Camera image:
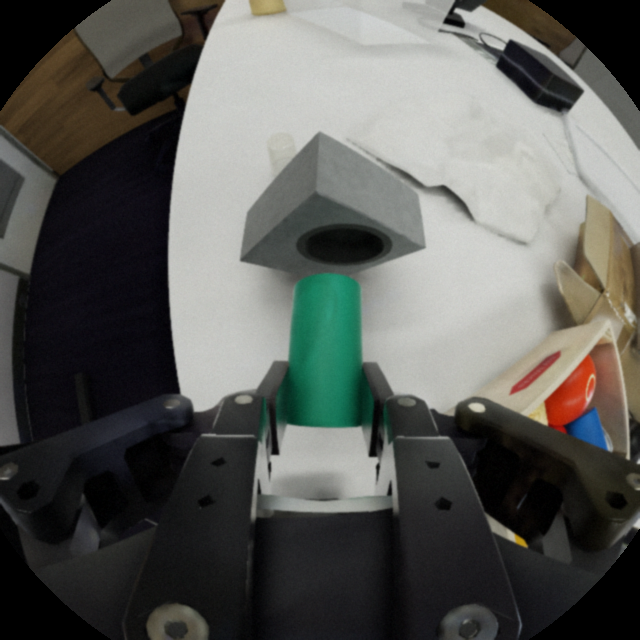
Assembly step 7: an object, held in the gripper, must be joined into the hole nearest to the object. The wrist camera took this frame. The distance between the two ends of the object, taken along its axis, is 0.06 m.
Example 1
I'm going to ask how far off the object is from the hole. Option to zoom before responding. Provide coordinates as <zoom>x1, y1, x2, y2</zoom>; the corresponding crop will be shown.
<zoom>160, 180, 440, 460</zoom>
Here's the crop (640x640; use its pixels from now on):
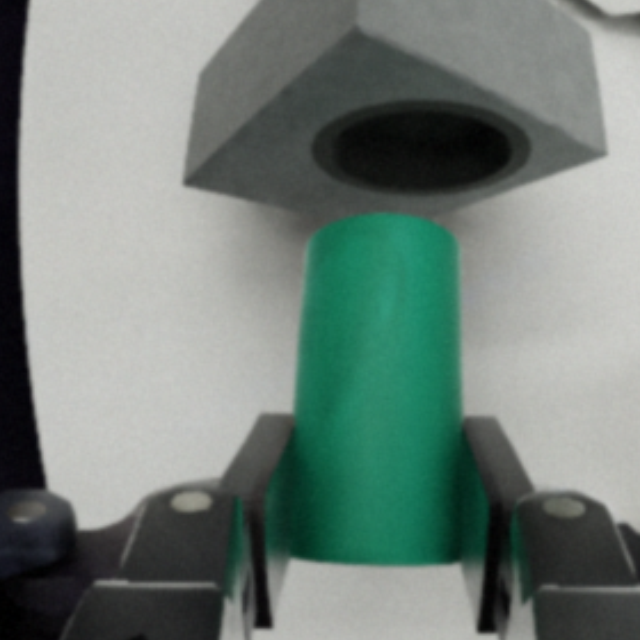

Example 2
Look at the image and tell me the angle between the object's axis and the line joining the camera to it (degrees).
63.0°

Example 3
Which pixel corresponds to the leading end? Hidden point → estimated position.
(383, 249)

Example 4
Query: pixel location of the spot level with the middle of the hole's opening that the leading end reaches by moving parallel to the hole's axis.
(385, 166)

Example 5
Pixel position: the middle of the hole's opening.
(420, 155)

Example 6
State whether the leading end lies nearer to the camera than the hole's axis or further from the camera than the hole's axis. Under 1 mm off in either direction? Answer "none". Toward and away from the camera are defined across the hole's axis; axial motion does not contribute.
further

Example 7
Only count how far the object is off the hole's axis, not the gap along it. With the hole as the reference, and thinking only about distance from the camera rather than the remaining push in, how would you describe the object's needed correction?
Closer to the camera

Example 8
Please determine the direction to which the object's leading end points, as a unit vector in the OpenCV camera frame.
[0.03, -0.94, 0.35]

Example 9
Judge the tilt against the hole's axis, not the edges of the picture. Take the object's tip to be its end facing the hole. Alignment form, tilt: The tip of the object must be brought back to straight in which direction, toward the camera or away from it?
The tip must be brought back 10.4° toward the camera.

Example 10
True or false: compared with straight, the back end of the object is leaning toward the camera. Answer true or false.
true

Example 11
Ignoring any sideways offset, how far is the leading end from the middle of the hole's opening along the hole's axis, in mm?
18.5 mm
